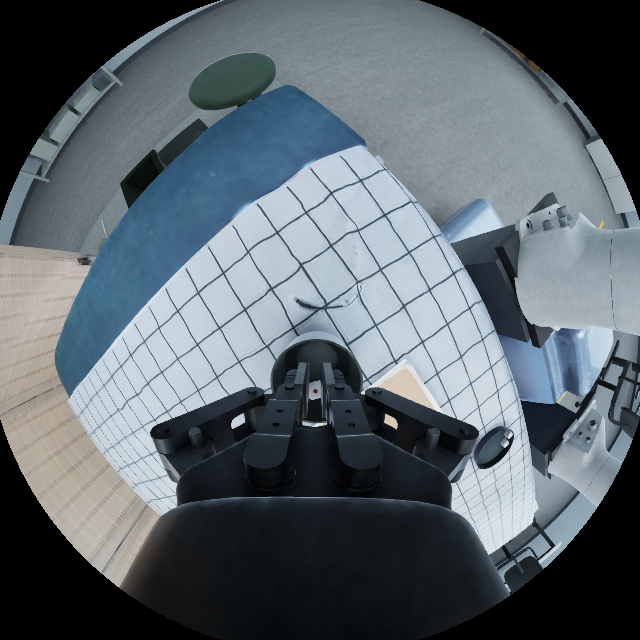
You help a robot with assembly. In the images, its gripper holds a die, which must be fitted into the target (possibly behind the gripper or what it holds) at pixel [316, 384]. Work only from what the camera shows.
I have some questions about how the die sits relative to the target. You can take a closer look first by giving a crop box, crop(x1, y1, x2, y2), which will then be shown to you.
crop(240, 270, 420, 450)
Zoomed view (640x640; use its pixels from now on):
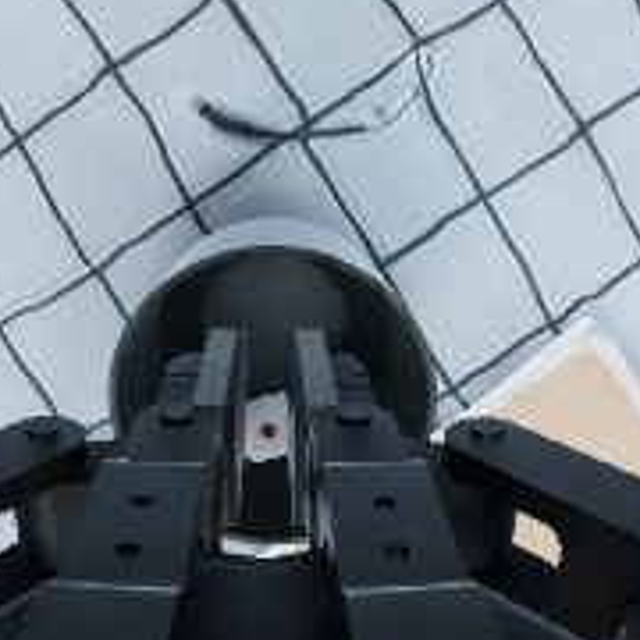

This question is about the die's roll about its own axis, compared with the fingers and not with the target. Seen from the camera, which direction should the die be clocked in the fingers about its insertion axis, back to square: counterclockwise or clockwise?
clockwise

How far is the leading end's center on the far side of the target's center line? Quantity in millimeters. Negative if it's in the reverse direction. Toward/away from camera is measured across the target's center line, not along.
-4.3

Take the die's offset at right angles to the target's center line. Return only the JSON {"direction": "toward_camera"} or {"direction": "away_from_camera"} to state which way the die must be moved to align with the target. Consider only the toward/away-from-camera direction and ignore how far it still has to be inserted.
{"direction": "away_from_camera"}

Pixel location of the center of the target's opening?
(272, 407)

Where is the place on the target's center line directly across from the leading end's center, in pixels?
(271, 440)

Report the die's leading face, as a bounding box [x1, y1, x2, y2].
[235, 388, 302, 454]

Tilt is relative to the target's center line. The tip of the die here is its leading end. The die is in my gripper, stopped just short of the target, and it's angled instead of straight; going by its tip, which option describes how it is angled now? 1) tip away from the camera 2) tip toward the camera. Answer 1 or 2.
1

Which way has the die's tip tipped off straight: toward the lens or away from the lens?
Away from the lens, by 15°.

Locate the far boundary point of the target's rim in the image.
(267, 539)

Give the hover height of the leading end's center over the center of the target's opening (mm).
17.6 mm

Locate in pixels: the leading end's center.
(269, 421)

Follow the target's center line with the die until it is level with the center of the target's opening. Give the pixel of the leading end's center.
(270, 389)
